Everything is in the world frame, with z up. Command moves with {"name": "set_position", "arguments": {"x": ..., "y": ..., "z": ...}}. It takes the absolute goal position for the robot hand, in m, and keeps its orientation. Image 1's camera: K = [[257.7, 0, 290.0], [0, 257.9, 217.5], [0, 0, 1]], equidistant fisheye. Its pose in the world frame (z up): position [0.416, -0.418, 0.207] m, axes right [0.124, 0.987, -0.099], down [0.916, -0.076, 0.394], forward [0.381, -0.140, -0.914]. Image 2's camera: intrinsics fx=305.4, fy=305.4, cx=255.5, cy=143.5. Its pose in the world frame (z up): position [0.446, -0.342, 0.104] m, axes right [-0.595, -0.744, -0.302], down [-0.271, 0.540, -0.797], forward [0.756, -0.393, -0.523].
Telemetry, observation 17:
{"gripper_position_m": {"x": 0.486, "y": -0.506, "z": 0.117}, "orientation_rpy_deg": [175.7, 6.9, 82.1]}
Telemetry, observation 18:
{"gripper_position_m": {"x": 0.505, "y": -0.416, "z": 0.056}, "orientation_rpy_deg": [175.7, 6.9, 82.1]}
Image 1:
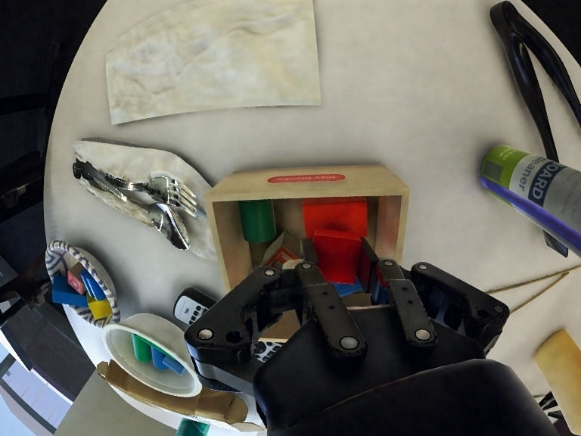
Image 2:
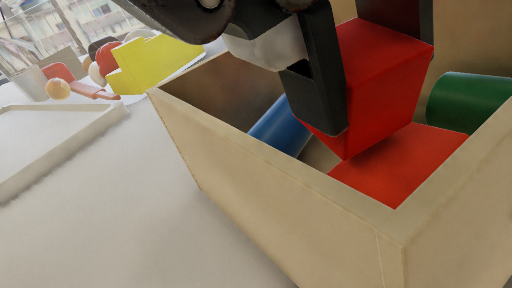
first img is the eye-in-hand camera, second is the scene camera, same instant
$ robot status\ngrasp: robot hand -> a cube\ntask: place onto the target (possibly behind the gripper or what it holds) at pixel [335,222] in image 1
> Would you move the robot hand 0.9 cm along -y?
{"name": "set_position", "arguments": {"x": 0.505, "y": -0.425, "z": 0.056}}
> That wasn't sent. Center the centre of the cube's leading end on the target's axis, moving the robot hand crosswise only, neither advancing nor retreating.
{"name": "set_position", "arguments": {"x": 0.488, "y": -0.413, "z": 0.056}}
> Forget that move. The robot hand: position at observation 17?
{"x": 0.486, "y": -0.506, "z": 0.117}
